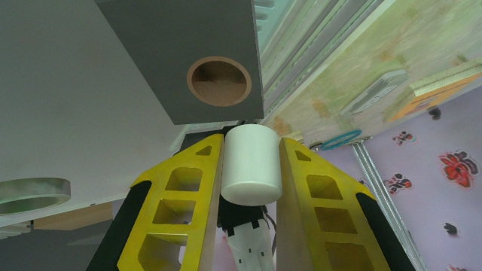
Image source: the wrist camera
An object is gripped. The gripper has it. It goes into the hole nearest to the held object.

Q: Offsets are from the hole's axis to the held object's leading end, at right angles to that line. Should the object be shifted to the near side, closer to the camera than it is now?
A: Yes

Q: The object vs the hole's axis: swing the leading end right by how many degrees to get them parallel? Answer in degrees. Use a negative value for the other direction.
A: 1
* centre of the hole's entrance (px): (219, 84)
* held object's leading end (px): (251, 140)
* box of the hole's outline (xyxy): [191, 60, 246, 103]
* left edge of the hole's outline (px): (191, 82)
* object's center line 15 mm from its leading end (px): (251, 170)
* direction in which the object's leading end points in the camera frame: [0.03, -0.81, 0.59]
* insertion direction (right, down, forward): [0.04, -0.81, 0.58]
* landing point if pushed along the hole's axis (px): (252, 95)
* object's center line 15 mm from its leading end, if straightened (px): (251, 170)
